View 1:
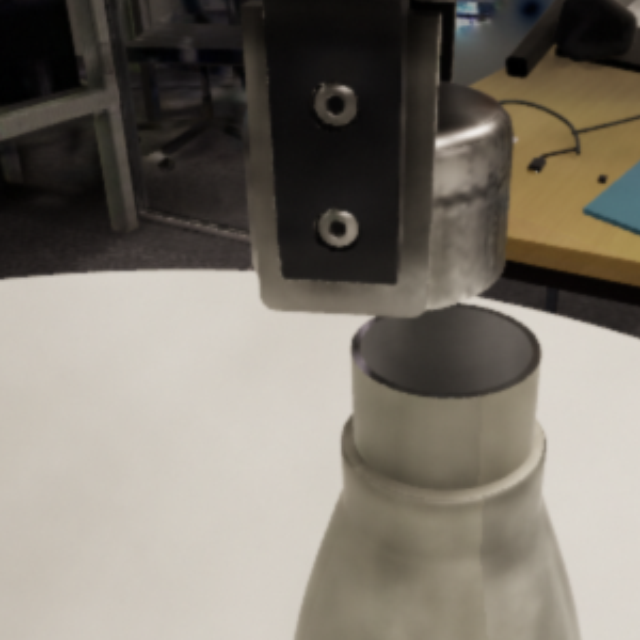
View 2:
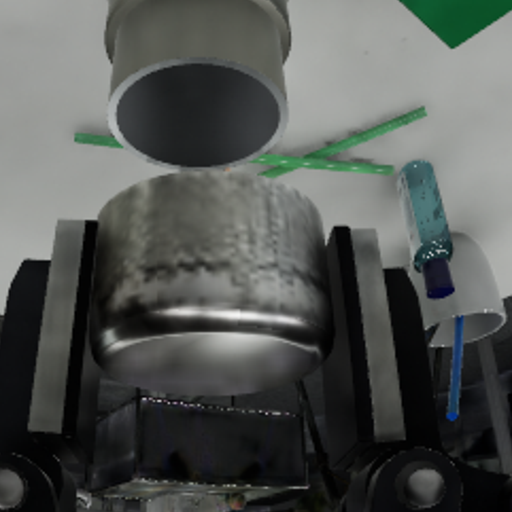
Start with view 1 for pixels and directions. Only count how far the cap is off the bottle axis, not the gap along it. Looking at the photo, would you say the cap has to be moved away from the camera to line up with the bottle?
Yes
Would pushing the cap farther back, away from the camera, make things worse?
No
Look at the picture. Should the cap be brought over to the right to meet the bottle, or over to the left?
right
